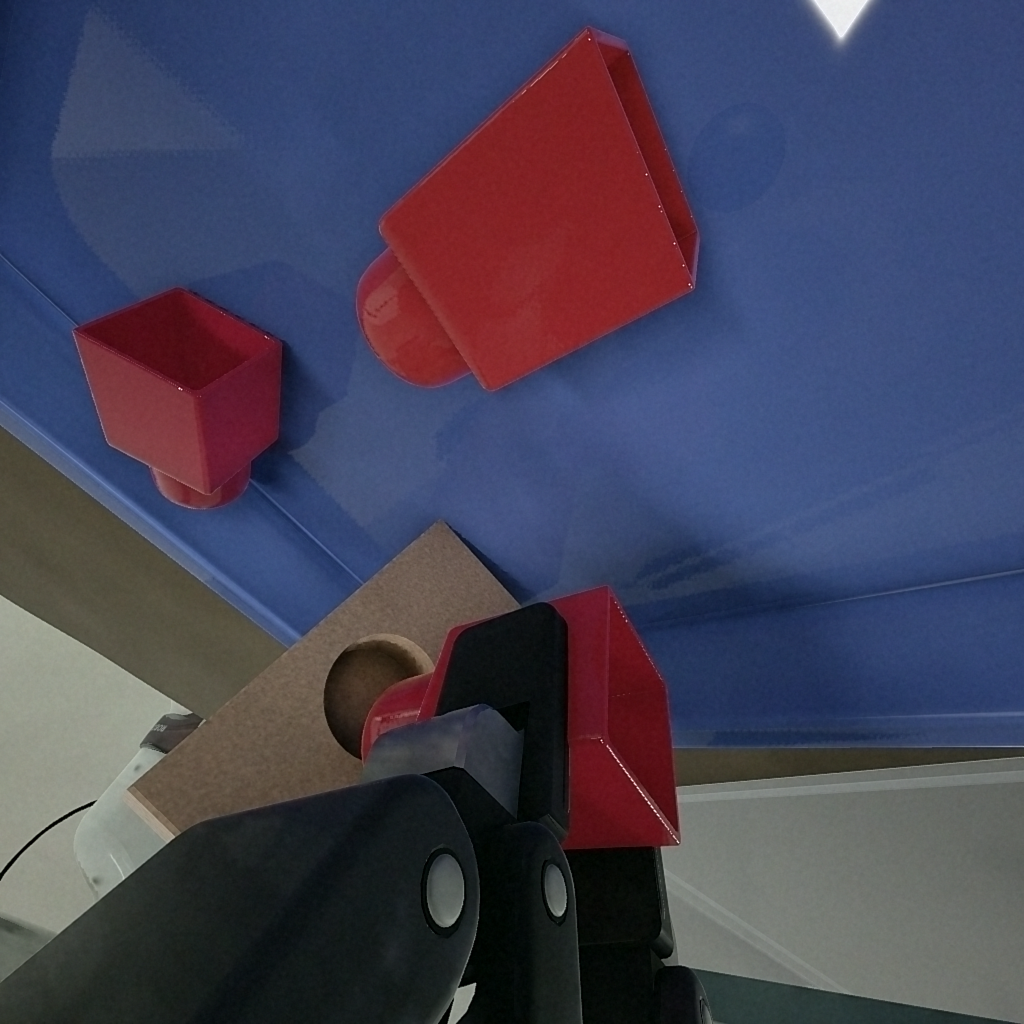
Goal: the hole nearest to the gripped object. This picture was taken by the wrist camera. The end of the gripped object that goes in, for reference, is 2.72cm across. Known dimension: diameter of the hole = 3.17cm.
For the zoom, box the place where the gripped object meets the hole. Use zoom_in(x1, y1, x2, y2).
zoom_in(140, 460, 650, 970)
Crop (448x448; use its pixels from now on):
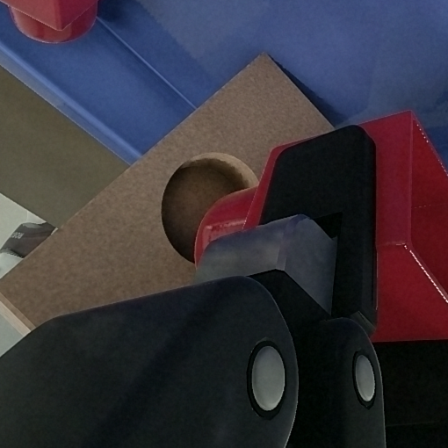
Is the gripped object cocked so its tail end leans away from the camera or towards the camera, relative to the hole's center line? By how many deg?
22° away
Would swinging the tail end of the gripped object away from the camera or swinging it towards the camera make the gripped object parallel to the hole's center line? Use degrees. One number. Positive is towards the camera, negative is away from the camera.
+22
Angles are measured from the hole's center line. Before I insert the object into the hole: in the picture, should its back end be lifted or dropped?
Lifted
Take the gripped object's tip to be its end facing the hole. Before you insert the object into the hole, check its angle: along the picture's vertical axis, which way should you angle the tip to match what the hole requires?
Down
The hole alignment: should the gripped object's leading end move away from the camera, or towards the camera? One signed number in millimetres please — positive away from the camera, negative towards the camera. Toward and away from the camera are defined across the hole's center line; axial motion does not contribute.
+7
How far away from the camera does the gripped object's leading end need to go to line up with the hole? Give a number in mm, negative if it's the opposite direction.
+7
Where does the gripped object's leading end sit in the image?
(225, 250)
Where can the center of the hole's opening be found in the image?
(216, 206)
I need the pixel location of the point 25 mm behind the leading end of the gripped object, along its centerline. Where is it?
(307, 237)
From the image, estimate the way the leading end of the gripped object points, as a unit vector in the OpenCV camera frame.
[-0.85, 0.32, 0.41]
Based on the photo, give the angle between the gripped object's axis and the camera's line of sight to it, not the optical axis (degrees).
47
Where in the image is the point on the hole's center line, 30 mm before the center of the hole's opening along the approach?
(266, 180)
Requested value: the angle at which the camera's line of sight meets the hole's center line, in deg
25
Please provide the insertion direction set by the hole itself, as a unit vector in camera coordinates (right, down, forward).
[-0.58, 0.46, 0.67]
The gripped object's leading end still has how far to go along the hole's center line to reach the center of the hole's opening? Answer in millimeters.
12 mm
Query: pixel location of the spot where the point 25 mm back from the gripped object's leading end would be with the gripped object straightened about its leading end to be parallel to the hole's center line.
(274, 234)
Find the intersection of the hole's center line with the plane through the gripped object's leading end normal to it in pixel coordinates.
(234, 197)
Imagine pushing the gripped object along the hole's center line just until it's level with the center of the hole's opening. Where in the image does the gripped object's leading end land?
(206, 256)
